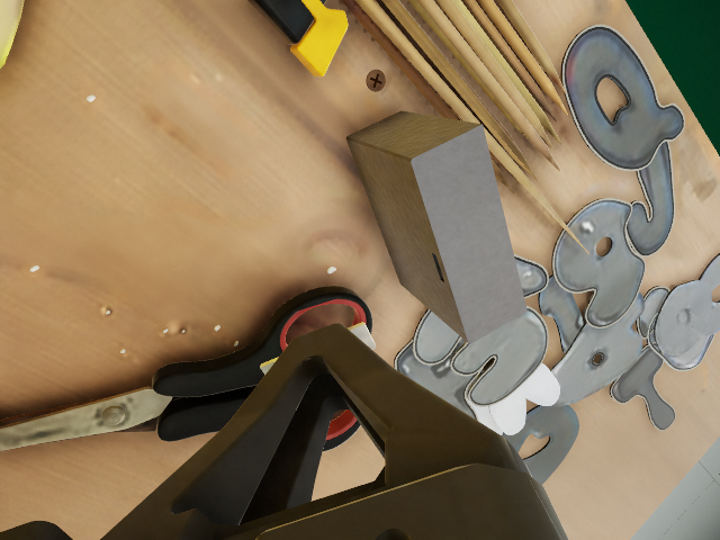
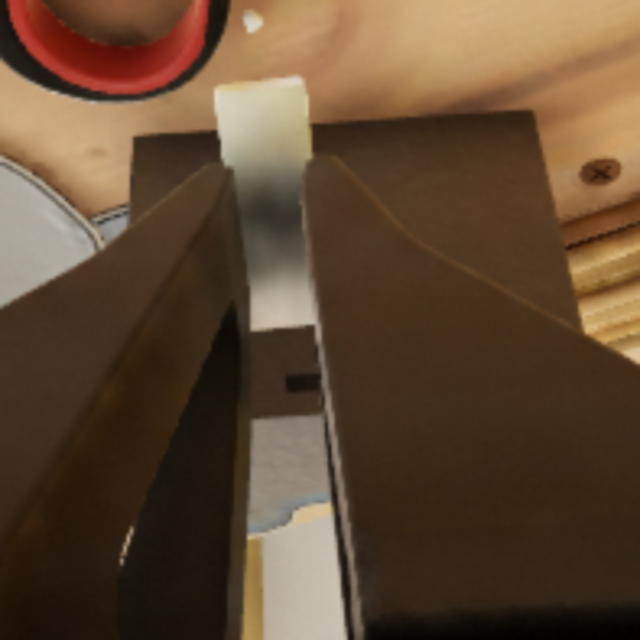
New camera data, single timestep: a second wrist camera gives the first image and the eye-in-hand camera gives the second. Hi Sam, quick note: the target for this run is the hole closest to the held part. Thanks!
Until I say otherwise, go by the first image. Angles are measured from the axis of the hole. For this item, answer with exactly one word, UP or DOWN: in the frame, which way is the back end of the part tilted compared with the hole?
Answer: UP
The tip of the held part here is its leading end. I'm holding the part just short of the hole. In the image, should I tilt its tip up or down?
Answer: Up
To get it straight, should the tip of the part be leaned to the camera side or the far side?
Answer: Lean it 12° to the far side.
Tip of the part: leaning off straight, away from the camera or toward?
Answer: Toward
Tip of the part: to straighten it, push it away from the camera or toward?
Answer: Away
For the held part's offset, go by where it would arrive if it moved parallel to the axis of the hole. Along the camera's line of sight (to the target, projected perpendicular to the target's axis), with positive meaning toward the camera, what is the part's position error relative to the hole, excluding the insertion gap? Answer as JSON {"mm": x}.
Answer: {"mm": 5}
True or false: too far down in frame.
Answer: True
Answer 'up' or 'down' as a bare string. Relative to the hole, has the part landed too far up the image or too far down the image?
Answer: down
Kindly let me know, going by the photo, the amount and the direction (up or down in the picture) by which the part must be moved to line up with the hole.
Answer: Up, 7 mm
